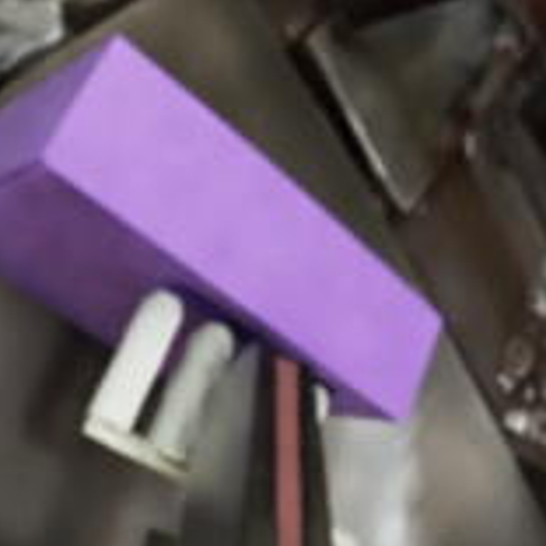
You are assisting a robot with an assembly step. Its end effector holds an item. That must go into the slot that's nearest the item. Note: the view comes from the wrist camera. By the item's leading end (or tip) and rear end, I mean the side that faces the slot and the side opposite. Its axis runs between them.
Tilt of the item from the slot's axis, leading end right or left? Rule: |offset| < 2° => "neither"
neither
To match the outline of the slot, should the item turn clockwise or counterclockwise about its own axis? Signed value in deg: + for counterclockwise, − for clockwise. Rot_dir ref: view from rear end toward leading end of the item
-11
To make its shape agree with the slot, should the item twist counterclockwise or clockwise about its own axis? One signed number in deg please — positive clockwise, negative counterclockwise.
+11
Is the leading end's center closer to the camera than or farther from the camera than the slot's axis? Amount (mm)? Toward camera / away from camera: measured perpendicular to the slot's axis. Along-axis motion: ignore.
Unclear from this view: probably between 1.0 mm farther and 12.0 mm farther. I'd look again from closer, or from another side.
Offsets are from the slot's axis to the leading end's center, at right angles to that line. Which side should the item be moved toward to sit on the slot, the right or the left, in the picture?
right
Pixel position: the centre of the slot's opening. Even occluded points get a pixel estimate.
(255, 342)
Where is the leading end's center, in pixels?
(243, 344)
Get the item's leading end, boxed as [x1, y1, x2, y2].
[145, 286, 335, 396]
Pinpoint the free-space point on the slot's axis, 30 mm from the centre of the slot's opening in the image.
(197, 474)
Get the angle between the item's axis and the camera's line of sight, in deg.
73
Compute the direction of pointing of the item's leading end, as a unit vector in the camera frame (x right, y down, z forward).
[0.38, -0.89, 0.26]
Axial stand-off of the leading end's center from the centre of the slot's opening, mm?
0.7 mm
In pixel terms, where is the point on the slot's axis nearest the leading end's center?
(254, 344)
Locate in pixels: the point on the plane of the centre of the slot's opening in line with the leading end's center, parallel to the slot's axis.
(244, 342)
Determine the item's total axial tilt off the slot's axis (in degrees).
1
